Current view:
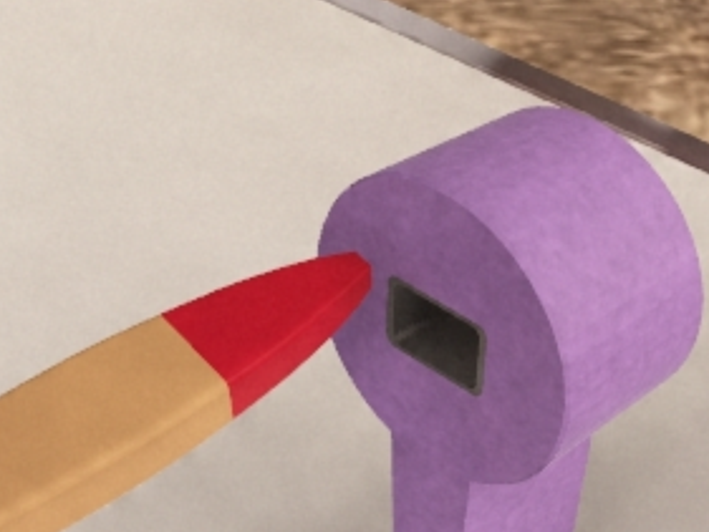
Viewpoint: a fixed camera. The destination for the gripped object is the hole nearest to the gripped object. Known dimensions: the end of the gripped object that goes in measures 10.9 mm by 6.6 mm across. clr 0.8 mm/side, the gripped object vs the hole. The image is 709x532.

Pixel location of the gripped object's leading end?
(363, 269)

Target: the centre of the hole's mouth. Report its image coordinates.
(435, 336)

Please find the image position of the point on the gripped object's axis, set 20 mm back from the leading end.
(194, 367)

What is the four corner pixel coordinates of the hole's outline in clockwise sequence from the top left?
(394, 280), (480, 331), (475, 391), (392, 340)

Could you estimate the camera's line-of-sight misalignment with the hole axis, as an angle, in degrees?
54.1

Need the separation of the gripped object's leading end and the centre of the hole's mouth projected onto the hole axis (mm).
3.4

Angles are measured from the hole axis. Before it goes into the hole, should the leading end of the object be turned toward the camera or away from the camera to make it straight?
away

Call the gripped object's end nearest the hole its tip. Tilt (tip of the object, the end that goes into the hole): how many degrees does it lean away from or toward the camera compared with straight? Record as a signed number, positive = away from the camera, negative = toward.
-12.4°

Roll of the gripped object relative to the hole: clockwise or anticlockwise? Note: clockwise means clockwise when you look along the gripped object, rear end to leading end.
Clockwise

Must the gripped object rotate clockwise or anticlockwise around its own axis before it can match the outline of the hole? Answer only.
Anticlockwise

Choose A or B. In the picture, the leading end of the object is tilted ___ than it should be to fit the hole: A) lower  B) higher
B

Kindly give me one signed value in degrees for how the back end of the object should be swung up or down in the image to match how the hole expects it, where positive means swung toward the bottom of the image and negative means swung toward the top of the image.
-2.9°

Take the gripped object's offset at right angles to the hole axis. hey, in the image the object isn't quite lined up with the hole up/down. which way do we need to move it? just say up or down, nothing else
down

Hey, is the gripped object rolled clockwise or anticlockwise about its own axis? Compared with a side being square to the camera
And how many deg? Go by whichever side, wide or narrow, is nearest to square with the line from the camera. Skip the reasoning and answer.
33.6° anticlockwise
